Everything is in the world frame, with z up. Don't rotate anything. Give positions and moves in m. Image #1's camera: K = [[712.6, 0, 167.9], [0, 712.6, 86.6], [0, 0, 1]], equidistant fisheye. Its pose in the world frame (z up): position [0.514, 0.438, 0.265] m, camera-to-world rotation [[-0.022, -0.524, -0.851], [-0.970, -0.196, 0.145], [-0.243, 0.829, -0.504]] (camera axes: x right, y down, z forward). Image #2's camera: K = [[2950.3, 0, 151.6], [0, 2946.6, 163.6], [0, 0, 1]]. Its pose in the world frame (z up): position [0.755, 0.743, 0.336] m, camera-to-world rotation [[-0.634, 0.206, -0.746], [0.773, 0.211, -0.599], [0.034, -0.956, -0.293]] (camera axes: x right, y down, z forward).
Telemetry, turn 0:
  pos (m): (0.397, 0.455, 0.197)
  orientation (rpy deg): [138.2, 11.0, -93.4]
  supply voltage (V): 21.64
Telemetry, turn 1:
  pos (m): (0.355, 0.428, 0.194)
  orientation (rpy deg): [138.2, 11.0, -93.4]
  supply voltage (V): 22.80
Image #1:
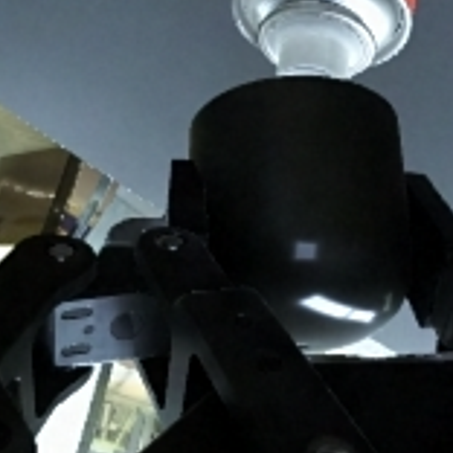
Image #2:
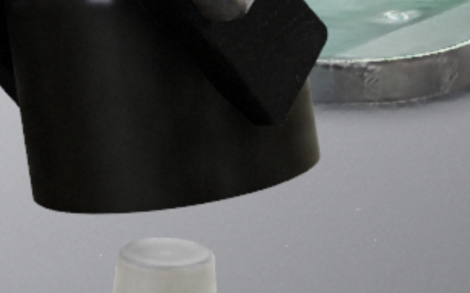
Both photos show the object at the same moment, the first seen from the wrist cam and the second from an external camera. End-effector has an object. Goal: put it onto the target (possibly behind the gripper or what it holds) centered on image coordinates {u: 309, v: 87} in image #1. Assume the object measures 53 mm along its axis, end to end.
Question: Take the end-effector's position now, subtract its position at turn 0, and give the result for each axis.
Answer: (-0.042, -0.027, -0.003)

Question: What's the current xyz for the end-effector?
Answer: (0.355, 0.428, 0.194)
